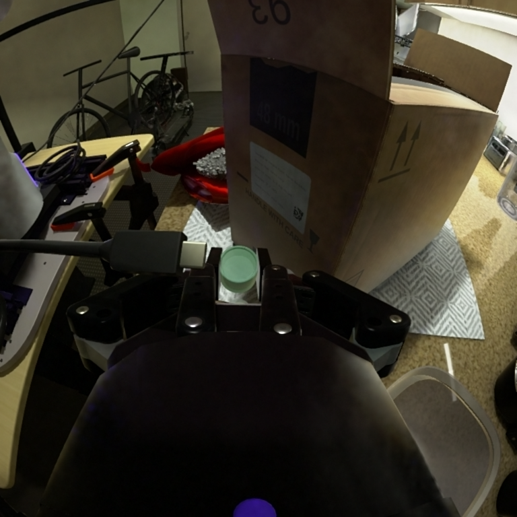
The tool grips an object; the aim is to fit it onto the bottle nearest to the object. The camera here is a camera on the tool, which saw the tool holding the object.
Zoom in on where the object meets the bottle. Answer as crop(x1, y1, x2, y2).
crop(190, 220, 300, 330)
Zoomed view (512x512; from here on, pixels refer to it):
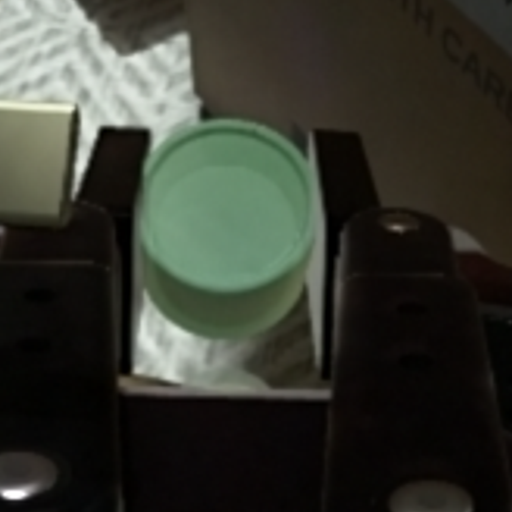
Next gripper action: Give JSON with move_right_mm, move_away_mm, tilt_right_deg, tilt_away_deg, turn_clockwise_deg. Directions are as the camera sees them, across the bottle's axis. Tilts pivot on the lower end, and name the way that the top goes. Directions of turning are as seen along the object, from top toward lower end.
{"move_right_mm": -1.6, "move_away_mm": -8.3, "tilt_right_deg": -2, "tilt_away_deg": 12, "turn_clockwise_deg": 0}
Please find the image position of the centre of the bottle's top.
[223, 418]
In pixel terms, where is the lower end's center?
[223, 260]
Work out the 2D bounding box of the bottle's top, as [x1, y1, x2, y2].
[166, 367, 281, 471]
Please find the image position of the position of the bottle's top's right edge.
[281, 414]
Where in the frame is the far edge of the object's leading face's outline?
[218, 184]
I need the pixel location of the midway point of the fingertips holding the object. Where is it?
[227, 200]
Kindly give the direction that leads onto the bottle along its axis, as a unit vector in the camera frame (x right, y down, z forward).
[-0.03, 0.60, 0.80]
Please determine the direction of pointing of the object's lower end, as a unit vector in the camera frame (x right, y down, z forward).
[-0.10, 0.43, 0.90]
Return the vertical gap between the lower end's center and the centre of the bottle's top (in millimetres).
35.0 mm
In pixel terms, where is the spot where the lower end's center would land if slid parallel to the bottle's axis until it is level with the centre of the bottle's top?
[230, 373]
